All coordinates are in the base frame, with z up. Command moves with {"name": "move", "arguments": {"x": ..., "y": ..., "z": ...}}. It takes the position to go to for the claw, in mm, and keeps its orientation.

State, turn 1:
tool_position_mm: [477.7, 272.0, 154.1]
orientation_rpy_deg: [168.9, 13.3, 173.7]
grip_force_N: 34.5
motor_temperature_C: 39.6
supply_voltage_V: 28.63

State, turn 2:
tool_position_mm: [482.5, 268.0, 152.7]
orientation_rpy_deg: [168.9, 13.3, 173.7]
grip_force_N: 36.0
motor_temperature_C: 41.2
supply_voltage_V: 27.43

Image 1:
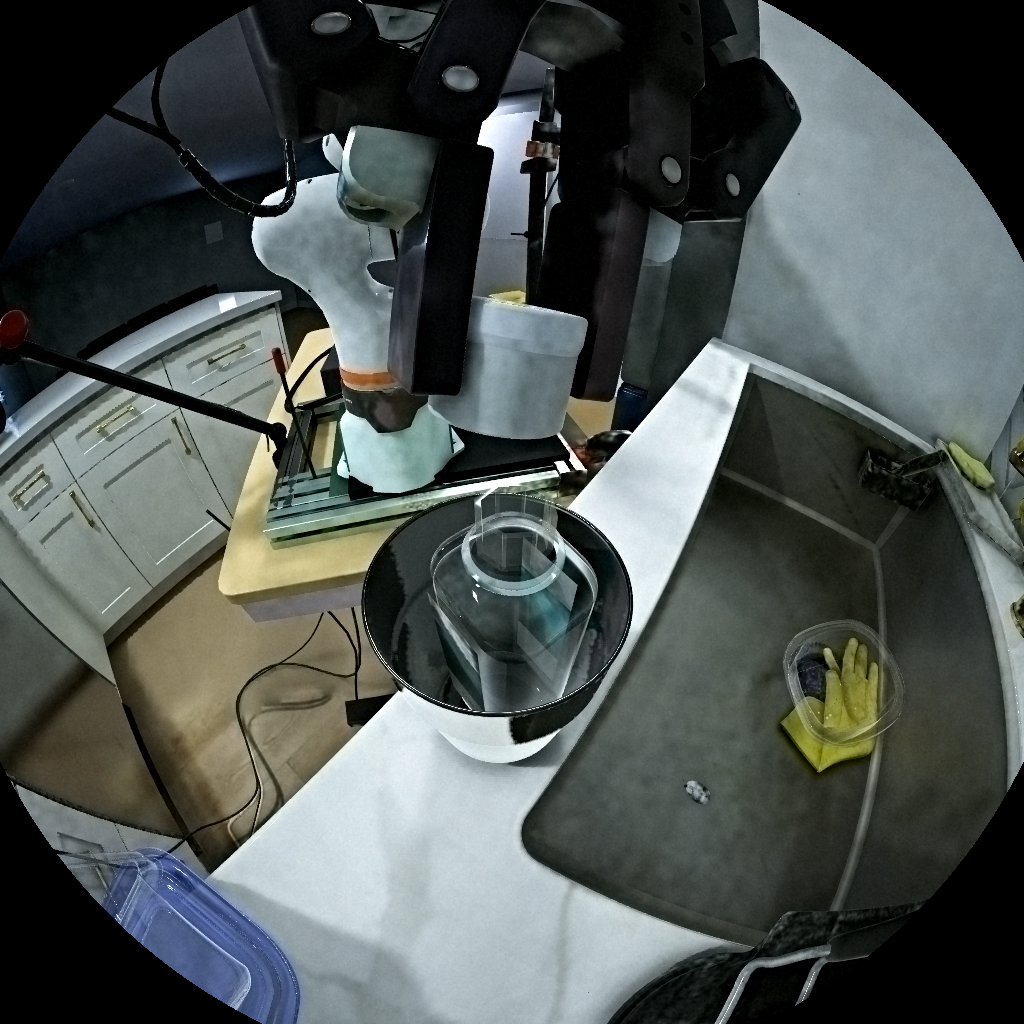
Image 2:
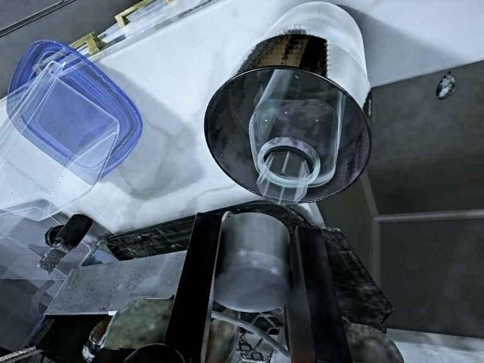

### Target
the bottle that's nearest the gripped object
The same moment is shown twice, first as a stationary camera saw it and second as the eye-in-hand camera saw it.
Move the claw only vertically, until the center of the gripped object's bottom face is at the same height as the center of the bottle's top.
{"name": "move", "arguments": {"x": 482.5, "y": 268.0, "z": 129.6}}
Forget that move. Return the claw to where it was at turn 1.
{"name": "move", "arguments": {"x": 477.7, "y": 272.0, "z": 154.1}}
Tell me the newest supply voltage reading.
27.43 V
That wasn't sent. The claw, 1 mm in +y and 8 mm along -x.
{"name": "move", "arguments": {"x": 474.5, "y": 269.0, "z": 152.7}}
